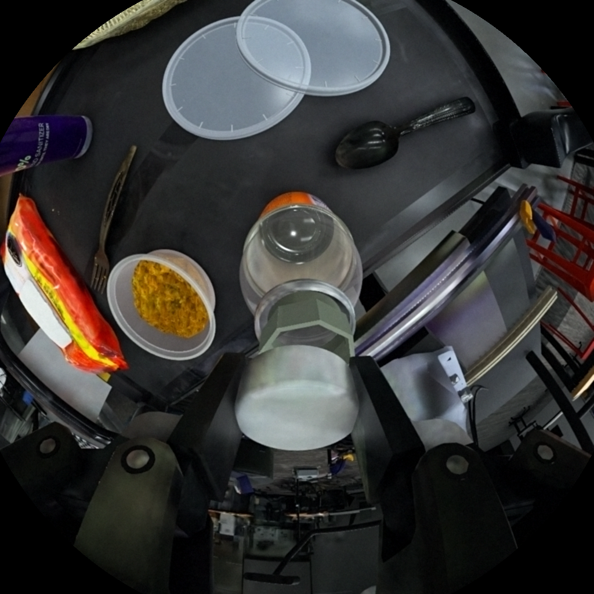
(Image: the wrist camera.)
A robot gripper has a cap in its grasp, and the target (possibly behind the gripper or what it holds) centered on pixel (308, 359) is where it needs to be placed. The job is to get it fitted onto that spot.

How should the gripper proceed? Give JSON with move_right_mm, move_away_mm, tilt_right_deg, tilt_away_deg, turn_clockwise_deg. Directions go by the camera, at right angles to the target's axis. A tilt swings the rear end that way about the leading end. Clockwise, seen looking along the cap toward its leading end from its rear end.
{"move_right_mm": 3.9, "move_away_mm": -8.5, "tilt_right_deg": 0, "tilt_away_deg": 5, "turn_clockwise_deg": 0}
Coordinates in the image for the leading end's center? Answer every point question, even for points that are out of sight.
[297, 387]
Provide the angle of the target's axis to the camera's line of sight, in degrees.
47.8°
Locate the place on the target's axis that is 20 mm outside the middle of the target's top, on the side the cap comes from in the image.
[313, 420]
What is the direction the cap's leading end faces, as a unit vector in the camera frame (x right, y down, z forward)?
[-0.01, -0.46, 0.89]
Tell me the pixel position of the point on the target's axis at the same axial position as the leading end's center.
[309, 369]
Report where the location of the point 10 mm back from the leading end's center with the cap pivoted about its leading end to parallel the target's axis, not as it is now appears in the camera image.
[297, 416]
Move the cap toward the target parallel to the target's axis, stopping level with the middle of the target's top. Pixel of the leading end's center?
[296, 377]
